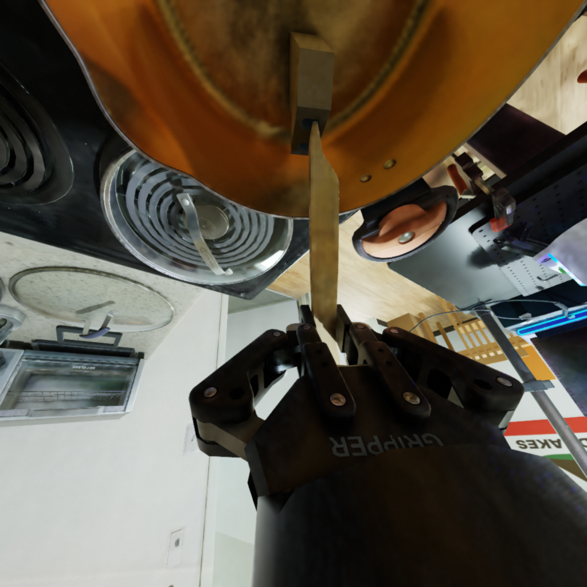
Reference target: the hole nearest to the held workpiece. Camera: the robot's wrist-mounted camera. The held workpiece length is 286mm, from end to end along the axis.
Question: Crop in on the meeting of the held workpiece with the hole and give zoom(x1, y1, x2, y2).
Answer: zoom(270, 80, 370, 180)
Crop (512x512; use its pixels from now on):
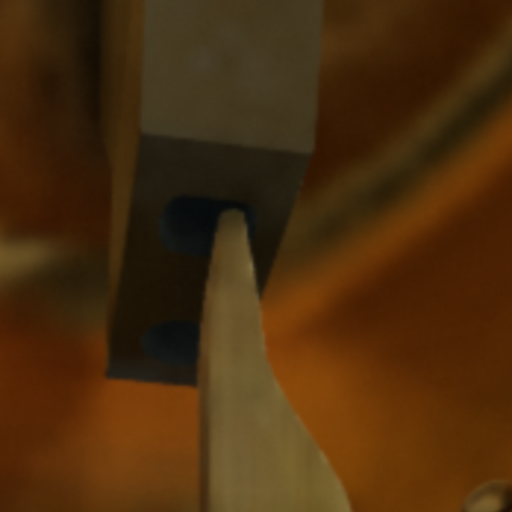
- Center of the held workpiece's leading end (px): (230, 219)
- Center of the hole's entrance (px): (207, 227)
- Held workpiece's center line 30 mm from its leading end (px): (231, 430)
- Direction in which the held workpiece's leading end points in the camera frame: [-0.01, -1.00, -0.01]
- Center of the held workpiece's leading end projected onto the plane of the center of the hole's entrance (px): (231, 209)

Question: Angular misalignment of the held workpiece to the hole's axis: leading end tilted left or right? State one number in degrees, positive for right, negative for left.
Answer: -3.2

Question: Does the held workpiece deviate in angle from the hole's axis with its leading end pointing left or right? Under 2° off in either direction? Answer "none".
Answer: Left

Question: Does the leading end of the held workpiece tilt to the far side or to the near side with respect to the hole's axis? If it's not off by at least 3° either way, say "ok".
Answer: Far side

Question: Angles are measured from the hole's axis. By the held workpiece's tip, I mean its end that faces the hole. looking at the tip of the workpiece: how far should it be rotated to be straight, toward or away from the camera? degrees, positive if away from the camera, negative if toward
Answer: -4.8°

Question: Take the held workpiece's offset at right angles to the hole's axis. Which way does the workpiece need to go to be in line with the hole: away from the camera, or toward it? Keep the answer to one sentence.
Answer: It needs to go away from the camera.
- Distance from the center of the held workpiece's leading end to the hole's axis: 5.0 mm
